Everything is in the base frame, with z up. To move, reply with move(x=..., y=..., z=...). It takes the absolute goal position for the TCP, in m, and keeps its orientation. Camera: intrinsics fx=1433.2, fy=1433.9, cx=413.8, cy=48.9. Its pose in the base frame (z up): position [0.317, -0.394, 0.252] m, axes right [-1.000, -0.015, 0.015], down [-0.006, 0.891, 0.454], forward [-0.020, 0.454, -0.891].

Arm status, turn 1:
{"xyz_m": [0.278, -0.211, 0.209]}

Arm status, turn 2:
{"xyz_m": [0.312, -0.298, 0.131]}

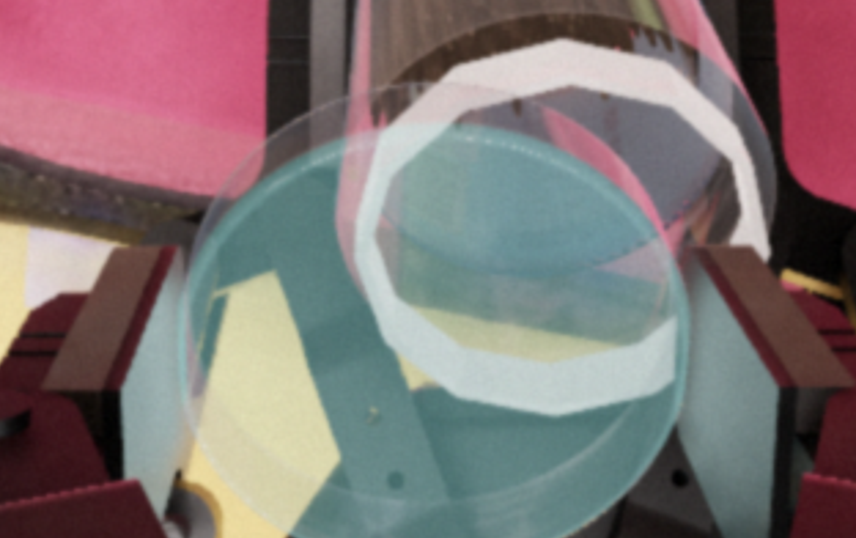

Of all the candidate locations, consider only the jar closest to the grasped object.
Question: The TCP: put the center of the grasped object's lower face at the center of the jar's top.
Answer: move(x=0.296, y=-0.299, z=0.123)
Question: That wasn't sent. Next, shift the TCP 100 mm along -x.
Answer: move(x=0.212, y=-0.298, z=0.131)
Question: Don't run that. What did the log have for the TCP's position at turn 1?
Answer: [0.278, -0.211, 0.209]
